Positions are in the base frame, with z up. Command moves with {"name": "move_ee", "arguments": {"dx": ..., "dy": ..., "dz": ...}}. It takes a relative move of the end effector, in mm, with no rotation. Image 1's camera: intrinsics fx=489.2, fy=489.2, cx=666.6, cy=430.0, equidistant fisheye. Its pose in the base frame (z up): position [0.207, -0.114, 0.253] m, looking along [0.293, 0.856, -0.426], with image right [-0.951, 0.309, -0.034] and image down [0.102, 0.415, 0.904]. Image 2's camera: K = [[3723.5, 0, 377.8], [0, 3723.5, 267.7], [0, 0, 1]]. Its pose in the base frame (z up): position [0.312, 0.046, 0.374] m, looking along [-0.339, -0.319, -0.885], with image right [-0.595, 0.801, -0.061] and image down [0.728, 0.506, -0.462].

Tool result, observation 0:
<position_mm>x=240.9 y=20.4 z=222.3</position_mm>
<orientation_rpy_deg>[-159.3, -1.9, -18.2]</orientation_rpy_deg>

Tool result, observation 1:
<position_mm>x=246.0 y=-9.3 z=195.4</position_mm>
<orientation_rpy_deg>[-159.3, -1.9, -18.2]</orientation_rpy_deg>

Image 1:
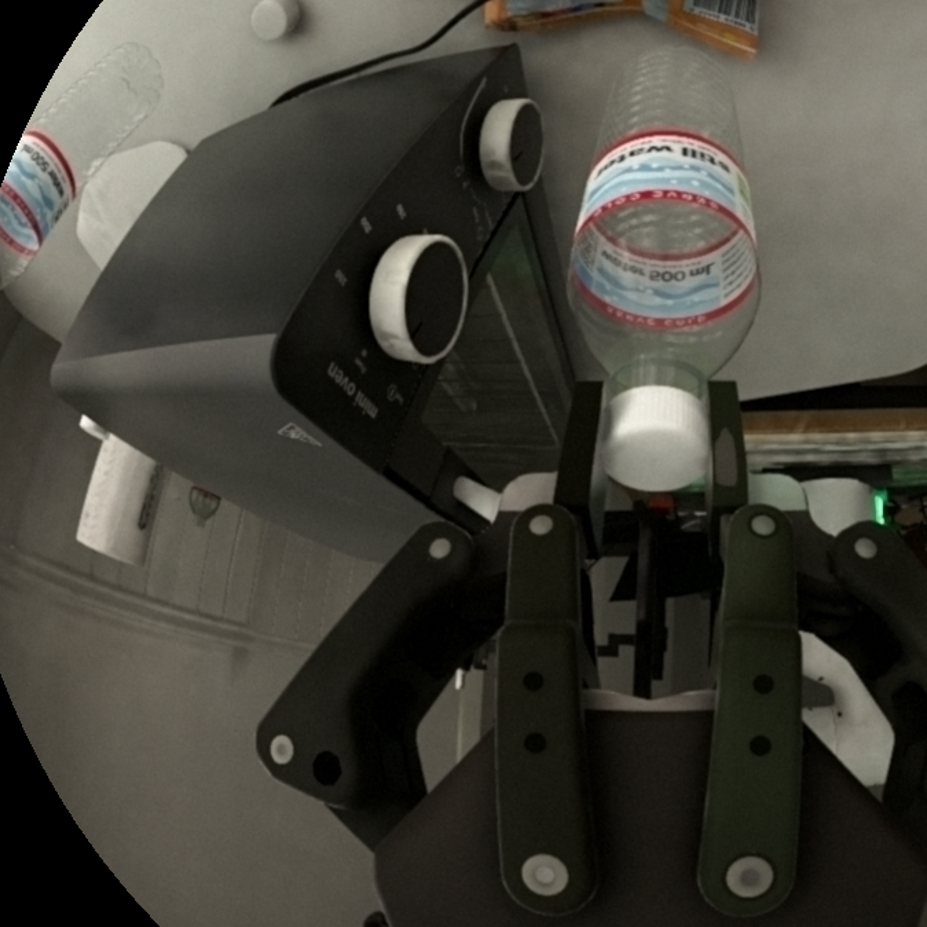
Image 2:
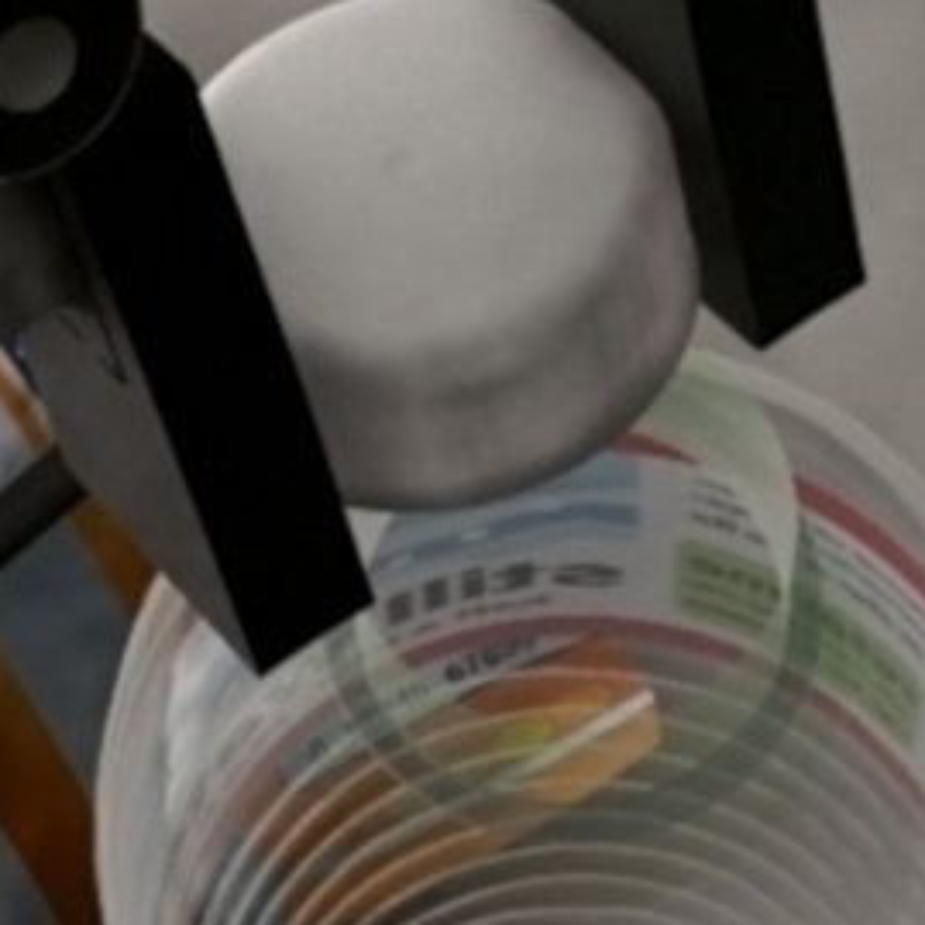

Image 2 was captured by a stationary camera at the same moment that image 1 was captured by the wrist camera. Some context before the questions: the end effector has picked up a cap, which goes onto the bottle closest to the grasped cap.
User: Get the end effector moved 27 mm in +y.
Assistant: {"name": "move_ee", "arguments": {"dx": 0.0, "dy": 27.0, "dz": 0.0}}
